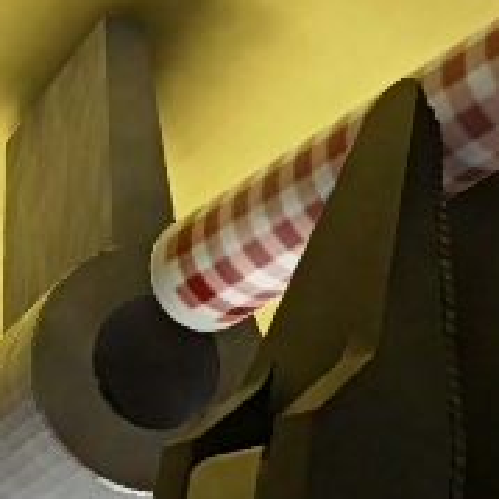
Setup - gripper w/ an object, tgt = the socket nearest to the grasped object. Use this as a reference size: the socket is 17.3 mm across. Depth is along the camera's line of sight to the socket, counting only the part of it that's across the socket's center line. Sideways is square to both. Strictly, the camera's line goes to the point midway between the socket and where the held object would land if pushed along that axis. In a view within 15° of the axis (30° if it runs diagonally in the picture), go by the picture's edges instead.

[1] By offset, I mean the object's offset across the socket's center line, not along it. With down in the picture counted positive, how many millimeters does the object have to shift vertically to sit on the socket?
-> 5.3 mm
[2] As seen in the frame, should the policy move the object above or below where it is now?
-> Below
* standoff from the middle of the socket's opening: 12.2 mm
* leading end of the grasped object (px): (194, 278)
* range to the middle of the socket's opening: 14.6 cm
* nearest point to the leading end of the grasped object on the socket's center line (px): (203, 327)
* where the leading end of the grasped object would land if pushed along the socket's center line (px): (152, 313)
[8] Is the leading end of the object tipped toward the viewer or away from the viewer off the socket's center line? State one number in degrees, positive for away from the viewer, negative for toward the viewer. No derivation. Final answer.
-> -1.5
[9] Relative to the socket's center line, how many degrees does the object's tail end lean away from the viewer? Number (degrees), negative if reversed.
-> 1.5
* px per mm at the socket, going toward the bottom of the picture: 7.9
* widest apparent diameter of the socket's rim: 137 px
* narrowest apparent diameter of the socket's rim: 125 px
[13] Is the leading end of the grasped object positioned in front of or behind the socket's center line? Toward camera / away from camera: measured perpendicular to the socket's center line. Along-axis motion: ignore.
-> behind
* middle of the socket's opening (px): (159, 360)
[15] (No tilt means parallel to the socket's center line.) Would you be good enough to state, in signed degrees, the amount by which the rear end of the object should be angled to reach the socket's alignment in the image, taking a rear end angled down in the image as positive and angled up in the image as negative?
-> -4.5°
